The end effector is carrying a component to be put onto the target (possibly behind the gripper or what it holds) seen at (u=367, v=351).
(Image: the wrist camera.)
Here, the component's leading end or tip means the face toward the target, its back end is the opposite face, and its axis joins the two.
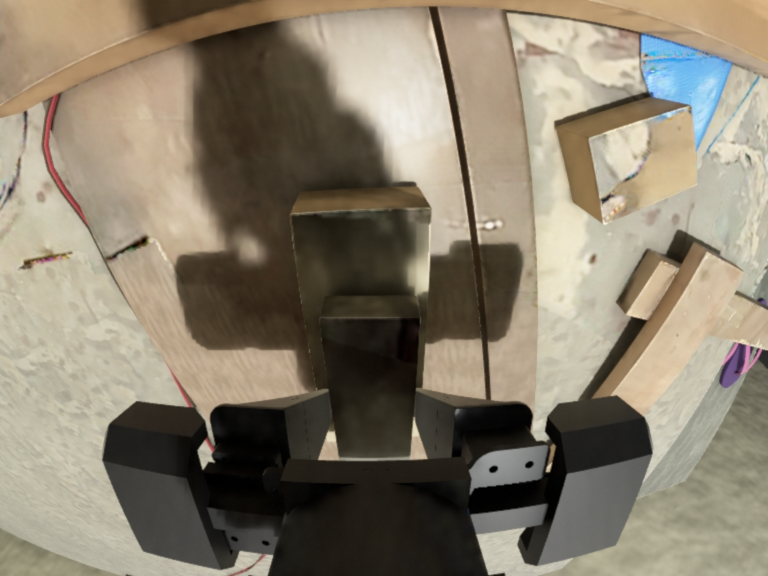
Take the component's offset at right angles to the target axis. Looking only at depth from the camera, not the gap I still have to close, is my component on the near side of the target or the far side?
It's on the far side.

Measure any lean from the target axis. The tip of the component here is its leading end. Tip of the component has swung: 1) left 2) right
2

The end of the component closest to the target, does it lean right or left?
It leans right.

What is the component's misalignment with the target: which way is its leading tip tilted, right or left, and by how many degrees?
Right, 4 degrees

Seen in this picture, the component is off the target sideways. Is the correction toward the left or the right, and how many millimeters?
Toward the left, 1.7 mm
